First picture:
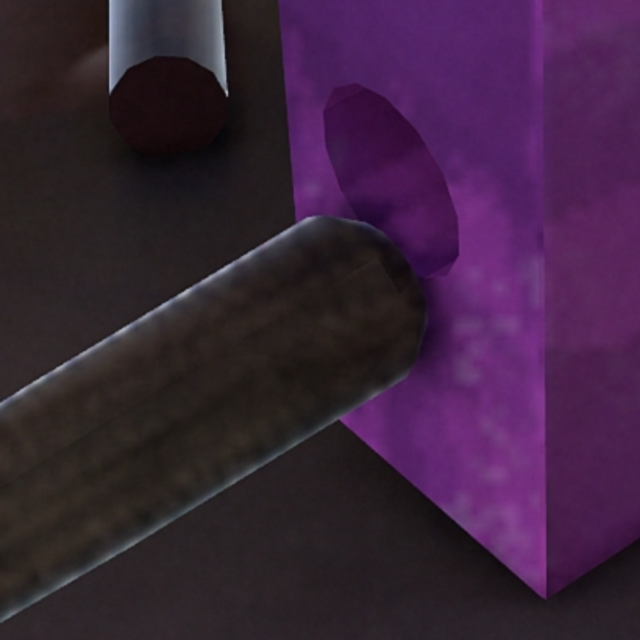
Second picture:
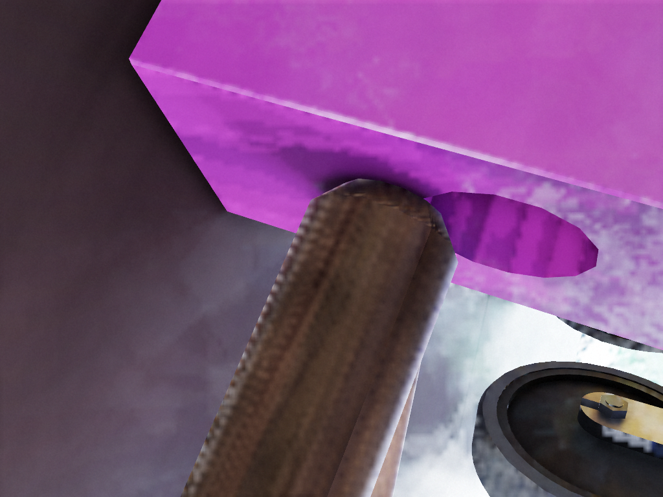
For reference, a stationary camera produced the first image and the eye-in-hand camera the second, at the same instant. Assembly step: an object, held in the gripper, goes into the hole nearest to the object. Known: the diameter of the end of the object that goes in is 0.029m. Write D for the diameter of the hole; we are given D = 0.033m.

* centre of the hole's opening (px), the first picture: x=390, y=182
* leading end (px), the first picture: x=387, y=279
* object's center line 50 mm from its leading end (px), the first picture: x=123, y=439
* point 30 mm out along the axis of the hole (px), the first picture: x=229, y=271
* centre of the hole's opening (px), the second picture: x=502, y=238
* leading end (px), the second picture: x=392, y=207
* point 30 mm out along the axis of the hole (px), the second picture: x=452, y=399
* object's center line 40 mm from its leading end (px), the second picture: x=308, y=415
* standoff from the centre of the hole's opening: 0.8 mm
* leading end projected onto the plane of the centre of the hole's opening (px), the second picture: x=394, y=204
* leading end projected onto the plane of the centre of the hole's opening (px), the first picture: x=391, y=276

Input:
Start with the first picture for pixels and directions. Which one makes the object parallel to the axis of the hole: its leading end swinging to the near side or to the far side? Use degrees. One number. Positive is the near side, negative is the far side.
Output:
-1

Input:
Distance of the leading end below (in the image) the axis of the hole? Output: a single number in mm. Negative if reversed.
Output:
+12.6

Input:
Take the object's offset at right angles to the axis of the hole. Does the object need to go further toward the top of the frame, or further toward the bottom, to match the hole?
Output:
Further toward the top

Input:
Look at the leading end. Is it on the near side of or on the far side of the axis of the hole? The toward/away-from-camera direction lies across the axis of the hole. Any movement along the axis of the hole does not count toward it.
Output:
far side

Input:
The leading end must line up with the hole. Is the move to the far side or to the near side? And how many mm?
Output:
near side, 16.0 mm

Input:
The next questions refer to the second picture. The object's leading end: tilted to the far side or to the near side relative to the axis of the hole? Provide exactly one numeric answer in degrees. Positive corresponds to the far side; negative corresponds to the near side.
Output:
0
